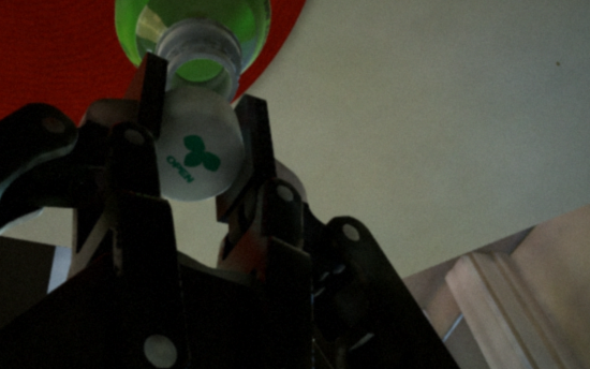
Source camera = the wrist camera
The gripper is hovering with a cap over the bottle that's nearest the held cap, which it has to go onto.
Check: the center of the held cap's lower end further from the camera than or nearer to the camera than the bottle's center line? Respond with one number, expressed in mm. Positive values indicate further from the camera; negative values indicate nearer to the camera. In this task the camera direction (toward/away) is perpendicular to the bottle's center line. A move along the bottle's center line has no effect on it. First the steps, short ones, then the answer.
Leading end at (188, 129), bottle at (201, 85)
Gap along the axis ≈ 33.5 mm
Pushed straight on, it lands at (184, 77)
Its miss has a component of 10.4 px nearer to the camera
Scale that way ≈ 2.57 px/mm
Offset = 10.4 / 2.57 = 4.0 mm
=> -4.0
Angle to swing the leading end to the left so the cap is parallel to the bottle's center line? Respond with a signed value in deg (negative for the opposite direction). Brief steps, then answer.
Leading end at (188, 129)
10 mm back along its center line: (190, 146)
If it were straight, that would be at (189, 148)
The difference has a component of 0.8 px to the right
At about 3.52 px/mm, that's 0.8 / 3.52 = 0.2 mm
Its back end leans asin(0.2 / 10) = 1° that way, so its leading end points to the left
=> -1
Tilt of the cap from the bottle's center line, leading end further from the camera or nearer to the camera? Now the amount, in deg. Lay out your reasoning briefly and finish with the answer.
Leading end at (188, 129)
10 mm back along its center line: (190, 146)
If it were straight, that would be at (189, 148)
The difference has a component of 1.5 px nearer to the camera
At about 2.91 px/mm, that's 1.5 / 2.91 = 0.5 mm
Its back end leans asin(0.5 / 10) = 3° that way, so its leading end points further from the camera
=> 3 deg further
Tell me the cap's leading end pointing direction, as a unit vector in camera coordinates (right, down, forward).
[-0.10, -0.48, 0.87]
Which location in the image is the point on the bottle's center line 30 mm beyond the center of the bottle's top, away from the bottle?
(207, 132)
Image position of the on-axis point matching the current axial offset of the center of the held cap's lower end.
(208, 139)
